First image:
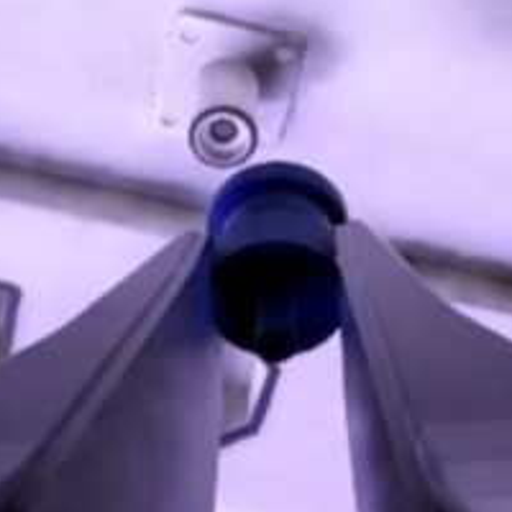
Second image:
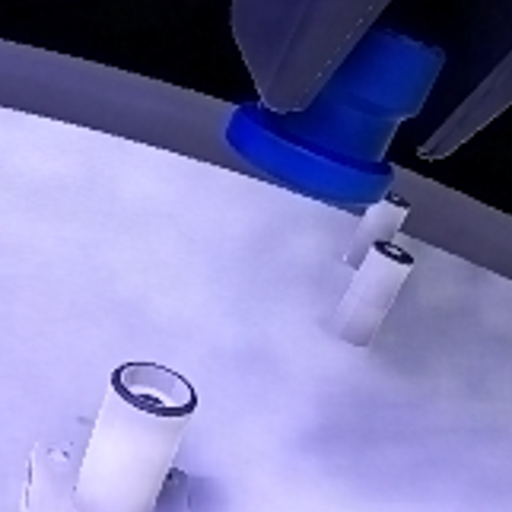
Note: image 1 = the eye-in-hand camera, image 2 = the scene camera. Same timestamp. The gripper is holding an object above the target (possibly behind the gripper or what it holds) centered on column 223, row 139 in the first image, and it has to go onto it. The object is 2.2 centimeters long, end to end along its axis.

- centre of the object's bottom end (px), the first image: (278, 220)
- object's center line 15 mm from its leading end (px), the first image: (279, 305)
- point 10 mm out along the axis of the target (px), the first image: (220, 179)
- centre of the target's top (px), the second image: (156, 385)
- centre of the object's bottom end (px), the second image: (302, 168)
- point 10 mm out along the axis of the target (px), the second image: (192, 293)
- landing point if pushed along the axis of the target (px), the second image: (209, 378)
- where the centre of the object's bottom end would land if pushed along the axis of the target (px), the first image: (275, 121)
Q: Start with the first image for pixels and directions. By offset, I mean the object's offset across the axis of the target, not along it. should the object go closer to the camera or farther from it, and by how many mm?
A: farther from the camera, 3 mm
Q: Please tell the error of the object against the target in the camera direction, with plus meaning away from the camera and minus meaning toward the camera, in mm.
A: -3 mm
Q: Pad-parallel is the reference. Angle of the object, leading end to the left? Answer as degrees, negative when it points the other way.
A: 1
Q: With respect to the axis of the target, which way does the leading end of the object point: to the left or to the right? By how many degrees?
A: 0°
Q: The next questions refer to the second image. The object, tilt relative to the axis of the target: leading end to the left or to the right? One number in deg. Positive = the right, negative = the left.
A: 0
